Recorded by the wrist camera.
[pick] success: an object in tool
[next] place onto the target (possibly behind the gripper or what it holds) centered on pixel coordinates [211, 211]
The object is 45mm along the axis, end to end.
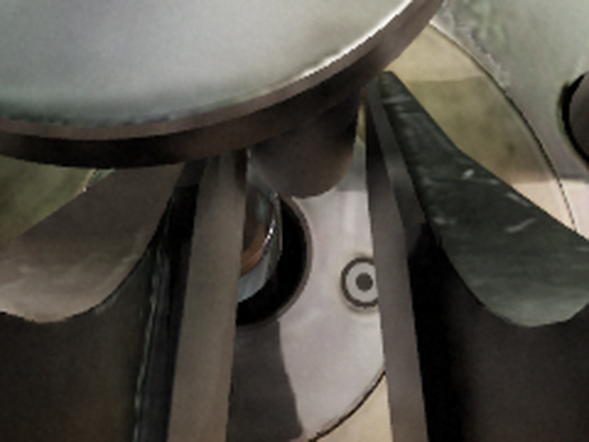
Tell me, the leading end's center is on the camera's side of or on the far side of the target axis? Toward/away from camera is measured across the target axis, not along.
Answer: Far side
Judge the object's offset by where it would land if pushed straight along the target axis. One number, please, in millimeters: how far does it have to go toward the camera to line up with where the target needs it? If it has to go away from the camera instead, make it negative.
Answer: +5 mm
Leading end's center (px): x=301, y=146
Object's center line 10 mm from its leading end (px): x=300, y=128
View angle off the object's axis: 16°
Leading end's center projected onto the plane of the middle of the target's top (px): x=301, y=168
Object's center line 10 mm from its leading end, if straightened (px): x=301, y=123
